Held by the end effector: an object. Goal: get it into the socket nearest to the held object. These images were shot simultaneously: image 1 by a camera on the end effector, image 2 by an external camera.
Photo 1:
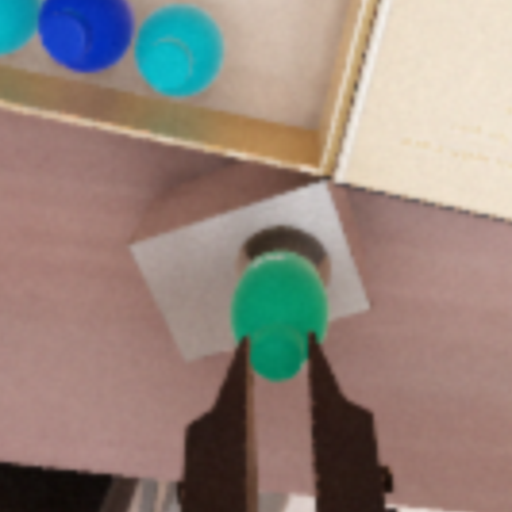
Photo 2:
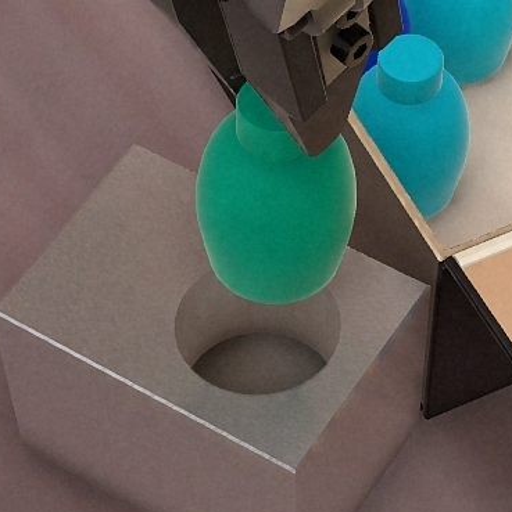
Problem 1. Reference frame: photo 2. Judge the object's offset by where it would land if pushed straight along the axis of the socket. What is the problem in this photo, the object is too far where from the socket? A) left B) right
B
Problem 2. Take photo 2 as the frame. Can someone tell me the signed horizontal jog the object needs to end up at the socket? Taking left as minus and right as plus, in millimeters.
-3.6 mm
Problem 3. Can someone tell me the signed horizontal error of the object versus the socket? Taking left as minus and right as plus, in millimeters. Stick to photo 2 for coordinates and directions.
+3.6 mm
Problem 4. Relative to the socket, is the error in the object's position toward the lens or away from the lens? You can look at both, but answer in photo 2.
Away from the lens
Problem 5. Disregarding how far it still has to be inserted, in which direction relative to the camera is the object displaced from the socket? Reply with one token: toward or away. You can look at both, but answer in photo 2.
away
